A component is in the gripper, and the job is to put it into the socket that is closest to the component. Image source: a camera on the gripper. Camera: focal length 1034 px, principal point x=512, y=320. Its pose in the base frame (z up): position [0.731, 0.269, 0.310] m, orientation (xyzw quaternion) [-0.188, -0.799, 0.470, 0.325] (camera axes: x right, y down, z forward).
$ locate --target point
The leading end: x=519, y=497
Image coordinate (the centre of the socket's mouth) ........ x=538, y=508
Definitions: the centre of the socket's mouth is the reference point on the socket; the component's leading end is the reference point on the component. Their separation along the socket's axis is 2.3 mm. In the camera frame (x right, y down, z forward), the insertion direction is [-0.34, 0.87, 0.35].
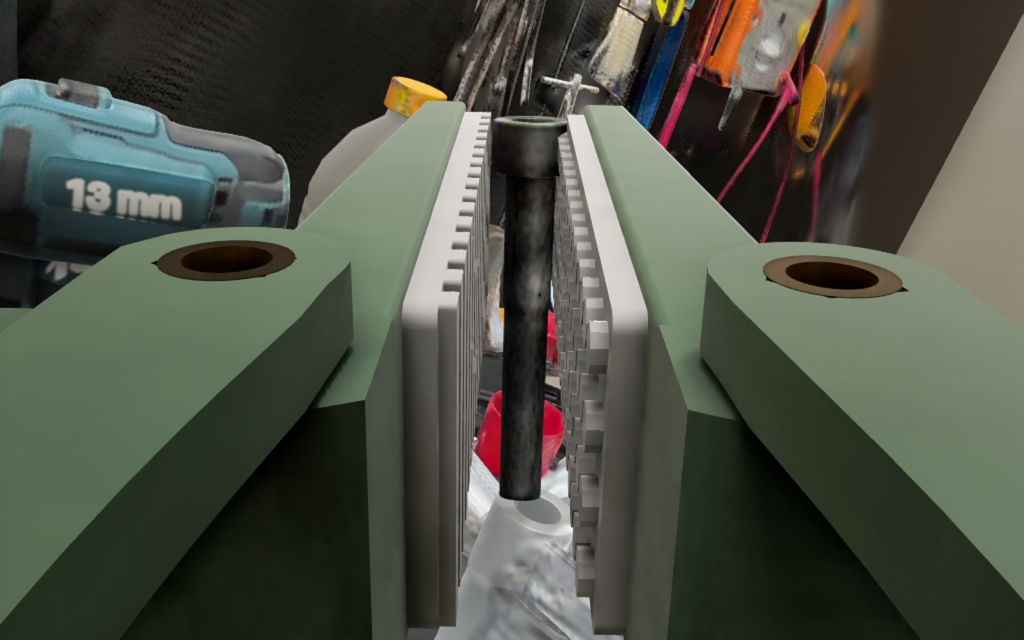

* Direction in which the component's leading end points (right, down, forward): [-0.03, 0.94, 0.35]
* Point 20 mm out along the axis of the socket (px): x=593, y=381
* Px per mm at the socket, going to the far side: 3.7
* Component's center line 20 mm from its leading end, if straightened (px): x=575, y=366
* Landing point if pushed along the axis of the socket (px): x=513, y=511
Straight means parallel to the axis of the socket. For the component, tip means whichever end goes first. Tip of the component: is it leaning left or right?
Right.
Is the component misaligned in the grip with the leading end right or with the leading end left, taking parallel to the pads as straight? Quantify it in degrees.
0°
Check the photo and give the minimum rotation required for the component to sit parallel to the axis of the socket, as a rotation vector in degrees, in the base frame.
[-13, -13, 0]
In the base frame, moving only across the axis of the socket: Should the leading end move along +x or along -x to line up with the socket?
-x
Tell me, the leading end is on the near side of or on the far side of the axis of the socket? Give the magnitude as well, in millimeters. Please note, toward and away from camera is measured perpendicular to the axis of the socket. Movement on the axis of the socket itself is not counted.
3 mm to the near side
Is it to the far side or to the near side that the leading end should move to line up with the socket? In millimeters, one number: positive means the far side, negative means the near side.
3
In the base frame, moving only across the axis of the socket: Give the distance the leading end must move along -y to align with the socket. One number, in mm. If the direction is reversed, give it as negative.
0
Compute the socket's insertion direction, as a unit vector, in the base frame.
[0.00, 0.00, -1.00]
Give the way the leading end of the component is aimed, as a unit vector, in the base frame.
[-0.23, 0.22, -0.95]
